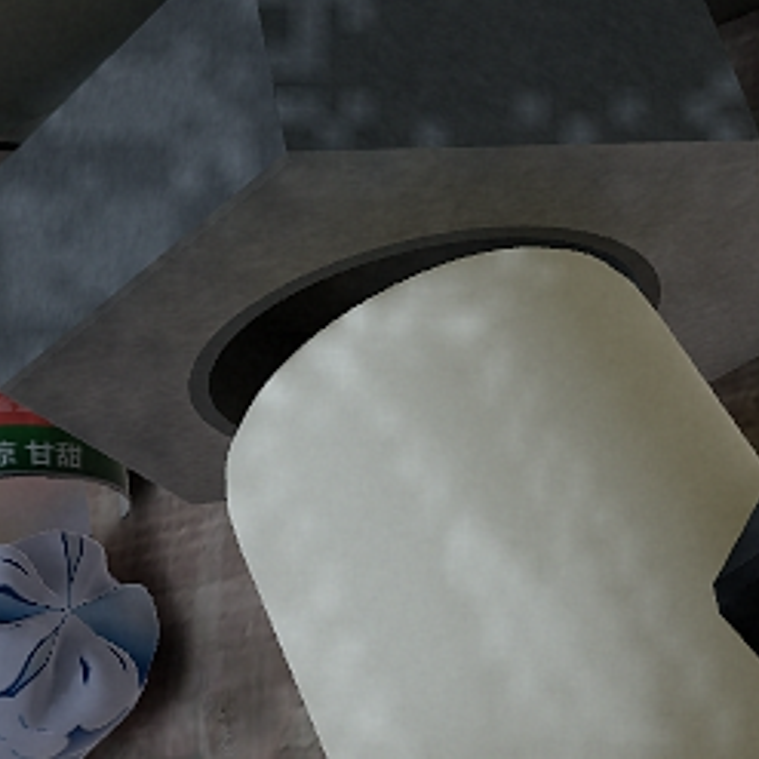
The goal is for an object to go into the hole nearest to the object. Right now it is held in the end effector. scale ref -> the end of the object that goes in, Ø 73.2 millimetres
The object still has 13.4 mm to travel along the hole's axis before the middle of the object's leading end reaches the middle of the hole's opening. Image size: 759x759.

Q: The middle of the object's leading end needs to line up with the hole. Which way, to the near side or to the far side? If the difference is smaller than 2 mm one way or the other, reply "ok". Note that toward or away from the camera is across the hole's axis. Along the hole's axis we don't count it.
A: far side

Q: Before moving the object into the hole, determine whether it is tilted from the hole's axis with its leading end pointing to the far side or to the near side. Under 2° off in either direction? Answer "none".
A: far side

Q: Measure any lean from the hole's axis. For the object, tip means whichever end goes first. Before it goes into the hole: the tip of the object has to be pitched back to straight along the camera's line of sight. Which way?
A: Toward the lens
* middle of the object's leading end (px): (425, 378)
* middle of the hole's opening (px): (431, 354)
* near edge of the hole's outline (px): (408, 251)
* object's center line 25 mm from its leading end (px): (497, 509)
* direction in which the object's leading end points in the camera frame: [-0.47, -0.74, 0.48]
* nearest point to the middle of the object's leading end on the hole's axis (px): (448, 422)
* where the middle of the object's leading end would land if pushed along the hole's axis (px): (408, 305)
